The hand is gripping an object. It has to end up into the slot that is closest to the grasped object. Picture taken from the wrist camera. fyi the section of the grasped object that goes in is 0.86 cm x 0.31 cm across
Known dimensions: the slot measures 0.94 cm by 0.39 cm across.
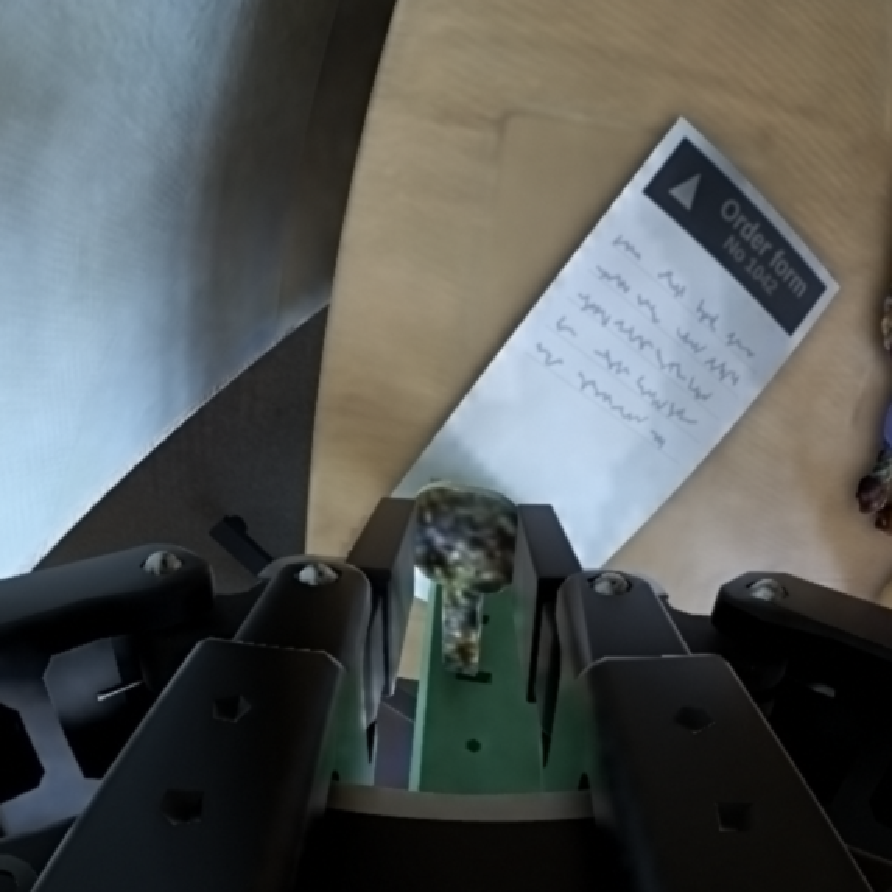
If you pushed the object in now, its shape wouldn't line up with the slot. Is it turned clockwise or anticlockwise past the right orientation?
It's turned clockwise past it.
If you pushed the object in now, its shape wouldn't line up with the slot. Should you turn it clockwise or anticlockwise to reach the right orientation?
Turn it anticlockwise.
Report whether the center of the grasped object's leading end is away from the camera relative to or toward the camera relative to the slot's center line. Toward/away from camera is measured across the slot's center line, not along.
toward
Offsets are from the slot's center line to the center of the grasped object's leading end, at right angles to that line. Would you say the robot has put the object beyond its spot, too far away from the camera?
No
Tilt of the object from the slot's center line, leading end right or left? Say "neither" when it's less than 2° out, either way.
right
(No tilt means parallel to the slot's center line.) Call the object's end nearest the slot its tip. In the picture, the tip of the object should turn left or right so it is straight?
left
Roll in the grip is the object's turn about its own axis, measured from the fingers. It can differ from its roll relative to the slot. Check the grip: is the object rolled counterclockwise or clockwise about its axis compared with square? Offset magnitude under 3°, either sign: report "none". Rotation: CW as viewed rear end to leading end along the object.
clockwise
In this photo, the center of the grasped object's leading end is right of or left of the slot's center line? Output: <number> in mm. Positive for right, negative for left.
-3.8
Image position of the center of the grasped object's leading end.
(460, 668)
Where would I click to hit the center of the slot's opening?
(473, 676)
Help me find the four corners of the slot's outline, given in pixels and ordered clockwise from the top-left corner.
(455, 667), (491, 672), (492, 684), (455, 679)
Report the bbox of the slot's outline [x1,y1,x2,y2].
[455, 667, 492, 684]
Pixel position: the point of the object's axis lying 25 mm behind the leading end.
(463, 597)
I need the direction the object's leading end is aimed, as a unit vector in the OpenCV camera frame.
[-0.06, 0.93, 0.35]
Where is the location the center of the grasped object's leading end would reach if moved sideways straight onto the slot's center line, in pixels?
(476, 669)
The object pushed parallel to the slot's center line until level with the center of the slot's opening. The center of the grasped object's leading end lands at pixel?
(458, 674)
